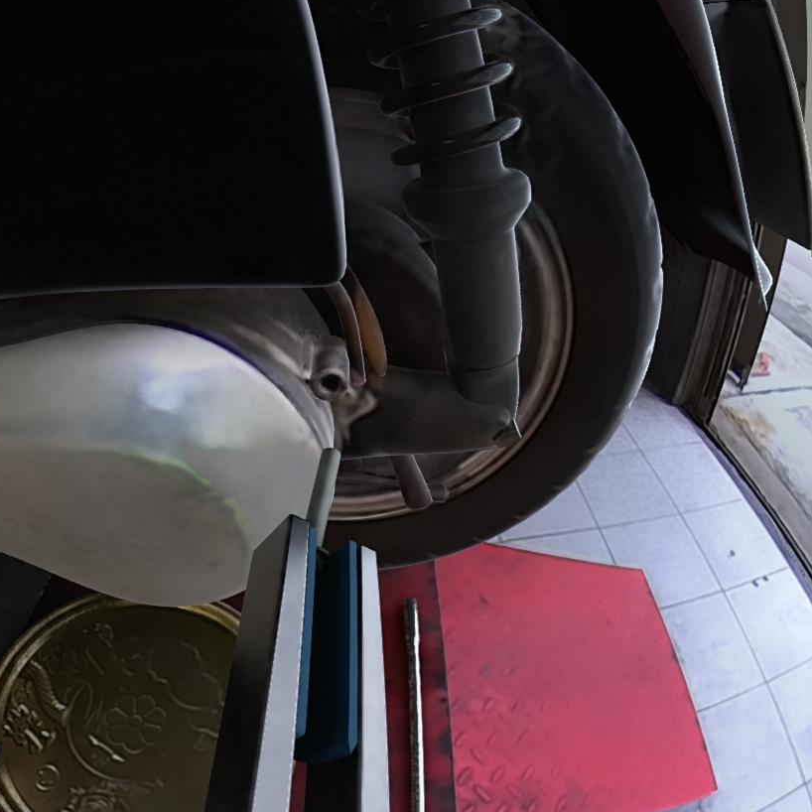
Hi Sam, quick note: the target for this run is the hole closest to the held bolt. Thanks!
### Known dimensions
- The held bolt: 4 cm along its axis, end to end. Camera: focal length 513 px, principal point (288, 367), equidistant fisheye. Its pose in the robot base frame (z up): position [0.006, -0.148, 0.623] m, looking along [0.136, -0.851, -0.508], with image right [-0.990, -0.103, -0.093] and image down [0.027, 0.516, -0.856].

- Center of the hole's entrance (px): (329, 385)
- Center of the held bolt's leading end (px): (331, 452)
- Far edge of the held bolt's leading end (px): (331, 458)
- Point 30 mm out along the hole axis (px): (325, 435)
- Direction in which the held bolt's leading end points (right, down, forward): [0.22, -0.69, 0.69]
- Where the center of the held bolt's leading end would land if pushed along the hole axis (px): (335, 380)
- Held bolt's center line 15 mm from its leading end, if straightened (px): (329, 486)

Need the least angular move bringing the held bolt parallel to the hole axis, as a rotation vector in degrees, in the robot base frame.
[13, 0, 9]

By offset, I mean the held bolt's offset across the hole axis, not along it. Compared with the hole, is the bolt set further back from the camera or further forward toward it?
Further forward

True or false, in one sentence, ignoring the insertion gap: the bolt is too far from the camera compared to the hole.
False, it is not too far from the camera.

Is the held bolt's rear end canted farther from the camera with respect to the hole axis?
Yes

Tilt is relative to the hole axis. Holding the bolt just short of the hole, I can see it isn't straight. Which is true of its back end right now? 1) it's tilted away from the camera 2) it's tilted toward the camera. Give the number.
1

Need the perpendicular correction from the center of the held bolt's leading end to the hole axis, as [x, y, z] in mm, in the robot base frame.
[2.4, 0.0, -2.2]

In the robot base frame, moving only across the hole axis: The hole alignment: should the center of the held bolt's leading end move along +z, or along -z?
-z
